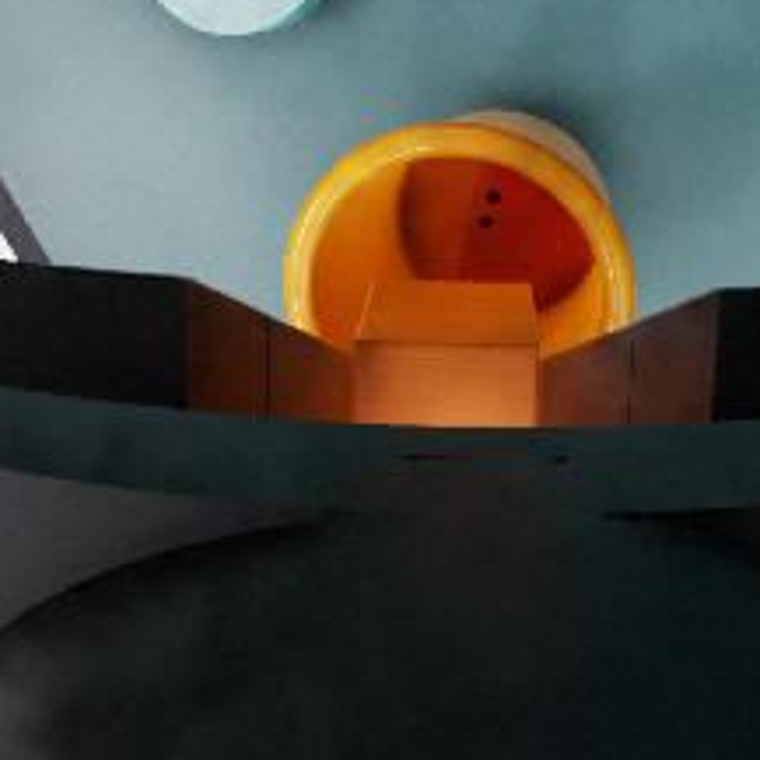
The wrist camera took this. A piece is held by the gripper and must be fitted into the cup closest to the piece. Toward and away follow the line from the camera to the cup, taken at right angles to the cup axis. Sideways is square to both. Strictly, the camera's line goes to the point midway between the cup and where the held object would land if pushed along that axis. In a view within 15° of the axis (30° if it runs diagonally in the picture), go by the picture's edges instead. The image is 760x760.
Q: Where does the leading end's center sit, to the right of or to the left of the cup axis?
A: Right
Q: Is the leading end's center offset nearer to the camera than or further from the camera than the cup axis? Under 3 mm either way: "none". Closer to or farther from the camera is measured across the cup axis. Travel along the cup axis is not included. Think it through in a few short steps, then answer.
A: Leading end at x=449, y=351, cup at x=452, y=302
Gap along the axis ≈ 2.4 mm
Pushed straight in, it lands at x=452, y=345
Its miss has a component of 37.8 px further from the camera
Scale that way ≈ 5.47 px/mm
Offset = 37.8 / 5.47 = 6.9 mm
=> Further
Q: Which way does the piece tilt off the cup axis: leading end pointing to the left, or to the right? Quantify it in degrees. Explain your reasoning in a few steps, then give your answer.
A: Leading end at x=449, y=351
20 mm back along its center line: x=446, y=406
If it were straight, that would be at x=423, y=402
The difference has a component of 22.4 px to the right
At about 6.86 px/mm, that's 22.4 / 6.86 = 3.3 mm
Its tail end leans asin(3.3 / 20) = 9° that way, so its leading end points to the left
=> Left, 9°
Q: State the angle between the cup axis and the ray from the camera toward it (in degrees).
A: 23°
